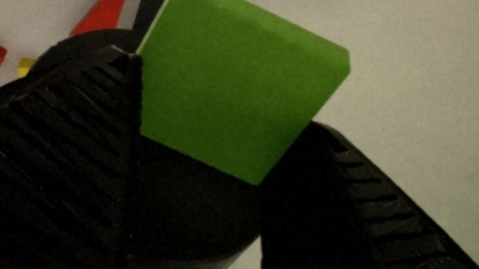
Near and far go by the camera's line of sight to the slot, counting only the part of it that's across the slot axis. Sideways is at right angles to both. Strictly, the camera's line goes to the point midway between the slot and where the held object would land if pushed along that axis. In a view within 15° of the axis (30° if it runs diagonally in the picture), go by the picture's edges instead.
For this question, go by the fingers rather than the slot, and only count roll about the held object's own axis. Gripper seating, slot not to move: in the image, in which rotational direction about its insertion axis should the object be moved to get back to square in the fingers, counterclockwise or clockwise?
Counterclockwise
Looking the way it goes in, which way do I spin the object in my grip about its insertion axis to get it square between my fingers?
Counterclockwise
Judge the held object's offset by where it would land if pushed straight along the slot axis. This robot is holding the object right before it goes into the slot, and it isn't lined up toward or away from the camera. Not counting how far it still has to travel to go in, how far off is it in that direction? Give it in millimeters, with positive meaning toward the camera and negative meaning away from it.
+5 mm
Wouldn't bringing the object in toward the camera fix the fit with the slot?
No
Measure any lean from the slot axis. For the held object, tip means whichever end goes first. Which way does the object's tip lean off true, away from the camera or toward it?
Toward
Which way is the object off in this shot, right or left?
It's off to the right.
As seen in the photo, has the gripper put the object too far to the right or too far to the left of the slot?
It has put it too far to the right.
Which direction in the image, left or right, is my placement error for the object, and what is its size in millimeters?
Right, 4 mm
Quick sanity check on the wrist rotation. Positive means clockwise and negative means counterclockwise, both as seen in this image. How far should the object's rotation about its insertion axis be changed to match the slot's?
-5°
